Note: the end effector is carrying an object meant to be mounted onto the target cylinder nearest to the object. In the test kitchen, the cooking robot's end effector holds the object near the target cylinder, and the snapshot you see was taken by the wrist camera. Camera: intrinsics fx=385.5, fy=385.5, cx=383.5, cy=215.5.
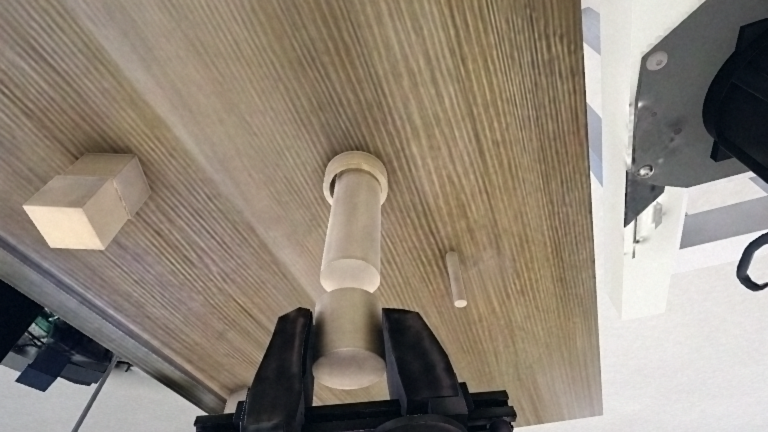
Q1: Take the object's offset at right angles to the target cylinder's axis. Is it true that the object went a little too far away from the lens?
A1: No
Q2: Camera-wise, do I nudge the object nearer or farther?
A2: farther
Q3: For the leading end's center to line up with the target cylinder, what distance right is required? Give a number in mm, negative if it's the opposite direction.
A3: 0
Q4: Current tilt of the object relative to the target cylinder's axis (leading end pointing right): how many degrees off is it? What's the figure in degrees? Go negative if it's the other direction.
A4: -4
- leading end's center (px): (348, 308)
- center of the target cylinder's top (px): (350, 279)
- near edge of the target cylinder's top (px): (351, 258)
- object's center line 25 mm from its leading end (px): (349, 361)
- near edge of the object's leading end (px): (350, 287)
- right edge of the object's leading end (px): (381, 308)
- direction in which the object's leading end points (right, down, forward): [-0.09, -0.63, 0.77]
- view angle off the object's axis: 53°
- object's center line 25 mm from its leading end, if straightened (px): (344, 361)
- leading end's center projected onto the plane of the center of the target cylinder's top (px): (350, 277)
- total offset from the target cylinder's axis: 2 mm
